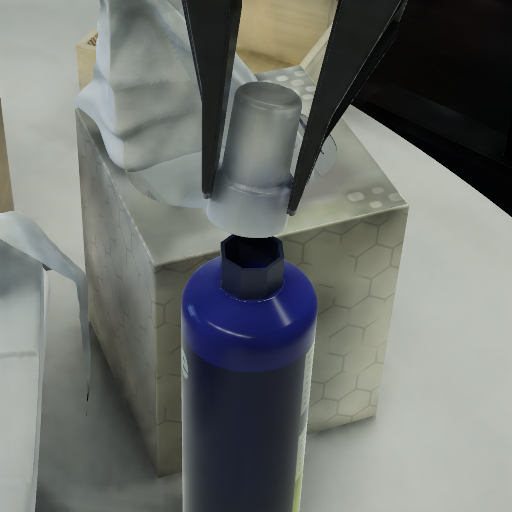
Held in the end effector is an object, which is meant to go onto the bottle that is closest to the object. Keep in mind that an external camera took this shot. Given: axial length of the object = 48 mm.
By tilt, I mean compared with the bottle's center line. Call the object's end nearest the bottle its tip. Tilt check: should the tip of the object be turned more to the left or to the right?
right
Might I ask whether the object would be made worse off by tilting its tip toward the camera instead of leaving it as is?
Yes
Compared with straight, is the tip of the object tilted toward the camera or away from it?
The tip is tilted 11° toward the camera.
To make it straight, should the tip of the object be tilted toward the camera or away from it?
The tip should be tilted 11° away from the camera.
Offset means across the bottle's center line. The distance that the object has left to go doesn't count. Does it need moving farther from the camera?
No.
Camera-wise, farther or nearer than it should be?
Farther
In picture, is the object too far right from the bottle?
No
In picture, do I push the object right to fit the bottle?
Yes
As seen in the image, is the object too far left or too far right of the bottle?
Too far left
